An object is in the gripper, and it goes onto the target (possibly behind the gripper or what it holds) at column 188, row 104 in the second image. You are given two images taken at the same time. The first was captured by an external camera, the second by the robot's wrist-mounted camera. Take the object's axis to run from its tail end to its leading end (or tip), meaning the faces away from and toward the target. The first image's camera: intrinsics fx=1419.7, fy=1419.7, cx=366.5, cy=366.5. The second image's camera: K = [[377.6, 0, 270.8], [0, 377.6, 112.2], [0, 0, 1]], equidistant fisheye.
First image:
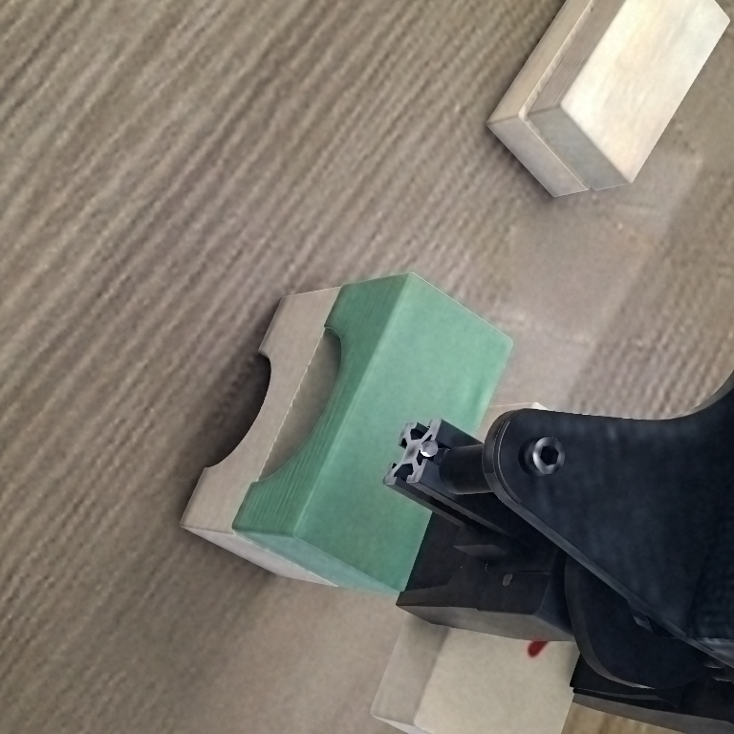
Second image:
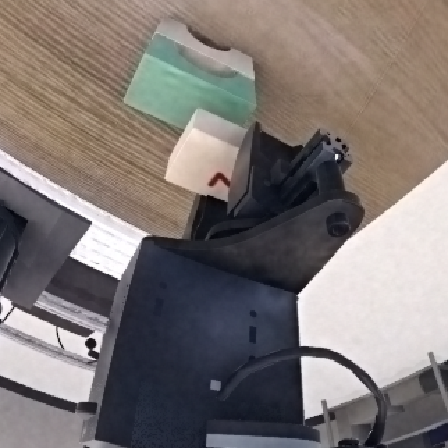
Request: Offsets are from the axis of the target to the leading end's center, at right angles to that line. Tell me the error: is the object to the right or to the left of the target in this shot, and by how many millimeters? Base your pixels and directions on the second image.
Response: To the right, 27.9 millimeters
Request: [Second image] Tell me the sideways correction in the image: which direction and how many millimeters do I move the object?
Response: Left, 27.9 mm
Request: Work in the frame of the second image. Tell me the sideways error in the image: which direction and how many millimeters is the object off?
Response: Right, 27.9 mm
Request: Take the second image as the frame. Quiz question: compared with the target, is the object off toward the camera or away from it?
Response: Away from it
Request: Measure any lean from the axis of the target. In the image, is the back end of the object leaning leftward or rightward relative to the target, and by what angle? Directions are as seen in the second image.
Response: Leftward, 3°
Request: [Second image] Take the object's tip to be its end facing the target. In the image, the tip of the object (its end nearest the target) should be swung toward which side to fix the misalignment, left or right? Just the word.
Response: left
